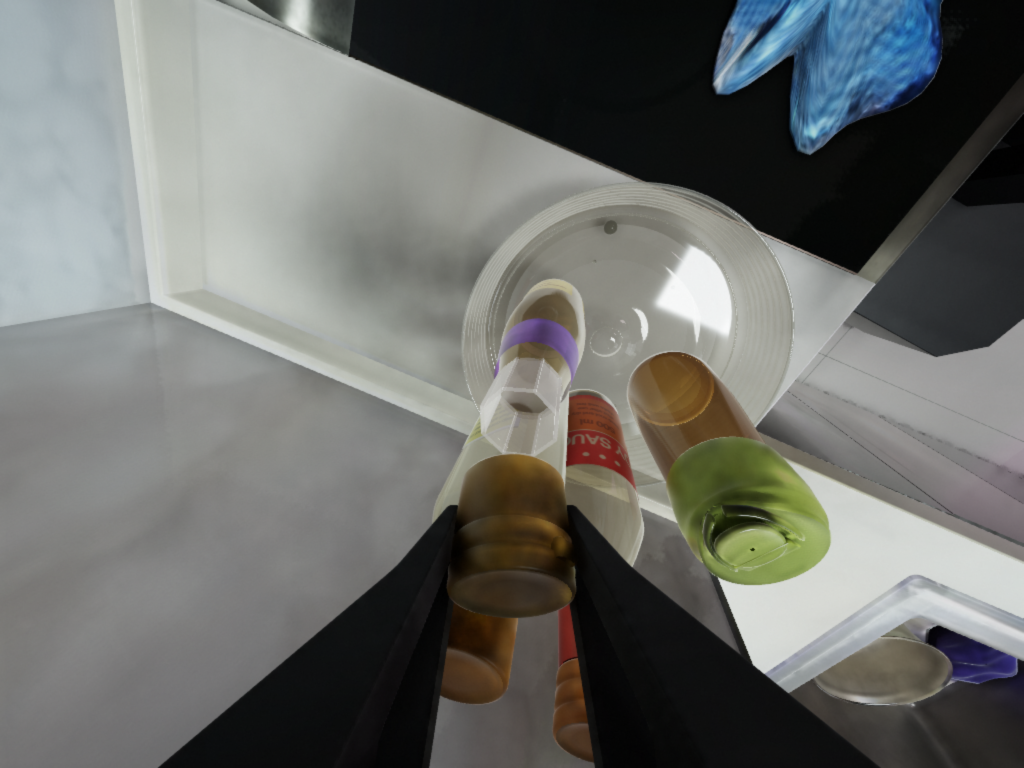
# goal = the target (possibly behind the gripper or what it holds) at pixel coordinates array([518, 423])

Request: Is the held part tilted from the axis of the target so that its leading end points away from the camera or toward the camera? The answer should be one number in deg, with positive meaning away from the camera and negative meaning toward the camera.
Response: -12
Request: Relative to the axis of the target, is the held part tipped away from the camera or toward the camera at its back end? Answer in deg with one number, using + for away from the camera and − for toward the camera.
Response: +12
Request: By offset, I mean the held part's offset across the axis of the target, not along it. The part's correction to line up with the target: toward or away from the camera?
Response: Toward
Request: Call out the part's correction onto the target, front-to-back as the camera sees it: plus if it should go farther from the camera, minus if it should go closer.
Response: -17.7 mm
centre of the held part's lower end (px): [512, 486]
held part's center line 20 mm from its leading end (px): [511, 545]
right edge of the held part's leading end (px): [562, 492]
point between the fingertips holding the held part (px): [511, 520]
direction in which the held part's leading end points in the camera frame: [0.01, -0.61, 0.79]
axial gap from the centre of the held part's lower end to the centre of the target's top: 10.2 mm
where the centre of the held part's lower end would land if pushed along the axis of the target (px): [517, 467]
